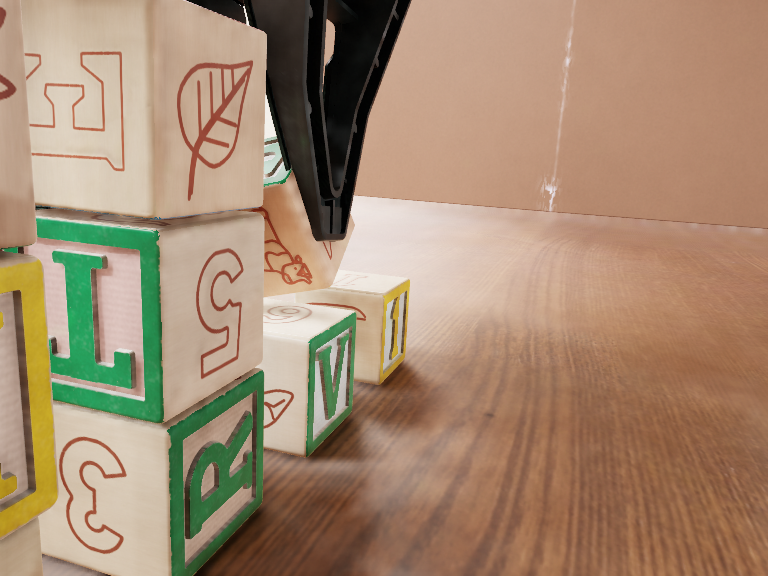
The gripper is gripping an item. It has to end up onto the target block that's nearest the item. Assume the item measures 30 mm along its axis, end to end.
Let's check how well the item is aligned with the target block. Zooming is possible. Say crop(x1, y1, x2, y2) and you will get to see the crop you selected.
crop(110, 90, 450, 430)
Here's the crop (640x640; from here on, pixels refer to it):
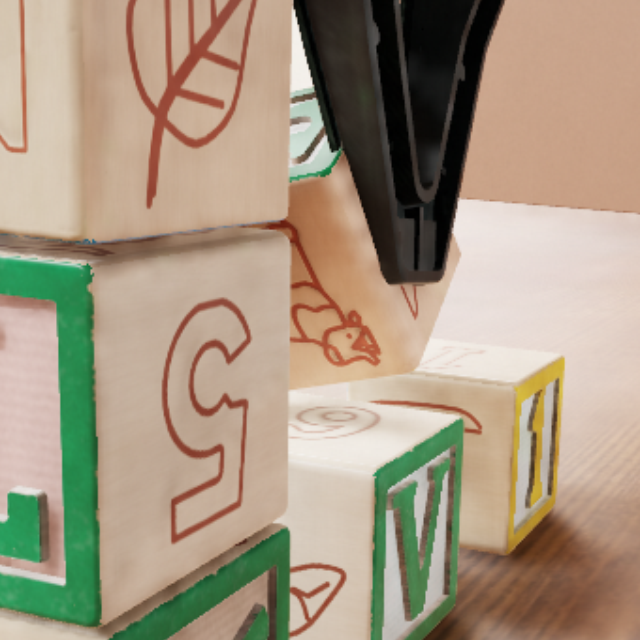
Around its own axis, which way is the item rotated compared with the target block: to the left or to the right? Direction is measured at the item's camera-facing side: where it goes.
right
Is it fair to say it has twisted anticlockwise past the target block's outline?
Yes
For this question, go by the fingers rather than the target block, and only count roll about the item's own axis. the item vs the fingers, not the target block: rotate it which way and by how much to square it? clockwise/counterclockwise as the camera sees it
clockwise, 3°
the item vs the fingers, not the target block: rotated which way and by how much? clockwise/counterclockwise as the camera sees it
counterclockwise, 3°
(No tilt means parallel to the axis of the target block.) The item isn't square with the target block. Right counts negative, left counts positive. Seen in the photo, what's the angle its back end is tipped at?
23°
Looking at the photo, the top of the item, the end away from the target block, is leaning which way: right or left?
left
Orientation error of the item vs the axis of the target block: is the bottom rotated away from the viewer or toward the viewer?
away
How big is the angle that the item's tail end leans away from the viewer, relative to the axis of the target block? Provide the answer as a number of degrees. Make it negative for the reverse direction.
-20
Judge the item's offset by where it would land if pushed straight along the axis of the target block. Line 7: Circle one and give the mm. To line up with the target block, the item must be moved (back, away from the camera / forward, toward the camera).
Forward, toward the camera, 11.8 mm
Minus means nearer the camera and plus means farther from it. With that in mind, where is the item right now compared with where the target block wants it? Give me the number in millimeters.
+11.8 mm
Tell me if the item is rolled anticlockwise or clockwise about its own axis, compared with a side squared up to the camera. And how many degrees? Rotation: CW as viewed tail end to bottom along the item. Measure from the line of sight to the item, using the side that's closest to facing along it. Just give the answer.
clockwise, 30°
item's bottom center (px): (347, 324)
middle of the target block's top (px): (324, 424)
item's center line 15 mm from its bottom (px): (306, 235)
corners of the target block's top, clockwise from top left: (162, 435), (282, 387), (467, 414), (377, 470)
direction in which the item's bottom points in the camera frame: [0.29, 0.78, 0.56]
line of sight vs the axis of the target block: 74°
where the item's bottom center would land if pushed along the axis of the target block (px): (345, 402)
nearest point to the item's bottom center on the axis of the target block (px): (325, 339)
